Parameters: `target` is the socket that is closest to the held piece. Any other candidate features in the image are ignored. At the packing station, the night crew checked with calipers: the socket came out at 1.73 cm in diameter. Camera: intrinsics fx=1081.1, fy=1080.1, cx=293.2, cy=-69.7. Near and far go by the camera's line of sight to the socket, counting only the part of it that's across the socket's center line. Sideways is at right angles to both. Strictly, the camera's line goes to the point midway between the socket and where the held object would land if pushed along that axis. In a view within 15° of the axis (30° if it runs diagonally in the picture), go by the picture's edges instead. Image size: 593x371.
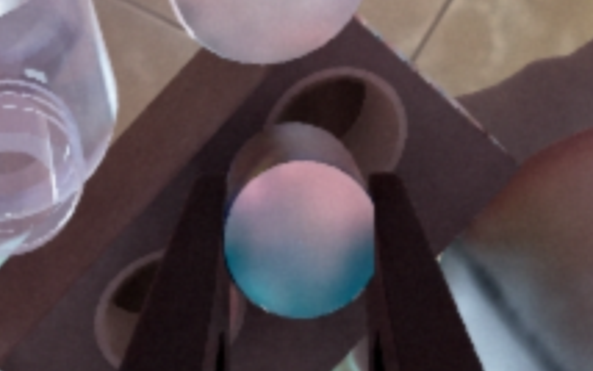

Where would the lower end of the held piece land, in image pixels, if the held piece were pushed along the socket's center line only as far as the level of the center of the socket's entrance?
[283, 173]
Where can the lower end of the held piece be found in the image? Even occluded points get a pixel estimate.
[293, 189]
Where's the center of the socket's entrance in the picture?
[335, 138]
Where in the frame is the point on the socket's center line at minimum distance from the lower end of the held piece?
[345, 154]
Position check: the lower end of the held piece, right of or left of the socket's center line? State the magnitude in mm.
7.8 mm left
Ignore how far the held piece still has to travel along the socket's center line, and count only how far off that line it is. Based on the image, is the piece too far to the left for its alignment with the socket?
Yes
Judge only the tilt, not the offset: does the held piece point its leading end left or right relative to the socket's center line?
right
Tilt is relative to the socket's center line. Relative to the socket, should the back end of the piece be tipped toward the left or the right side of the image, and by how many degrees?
Toward the right side, 3 degrees
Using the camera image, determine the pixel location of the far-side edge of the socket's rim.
[364, 187]
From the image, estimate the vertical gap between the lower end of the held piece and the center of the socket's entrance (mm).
4.3
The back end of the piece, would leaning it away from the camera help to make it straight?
Yes
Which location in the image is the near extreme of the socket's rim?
[304, 87]
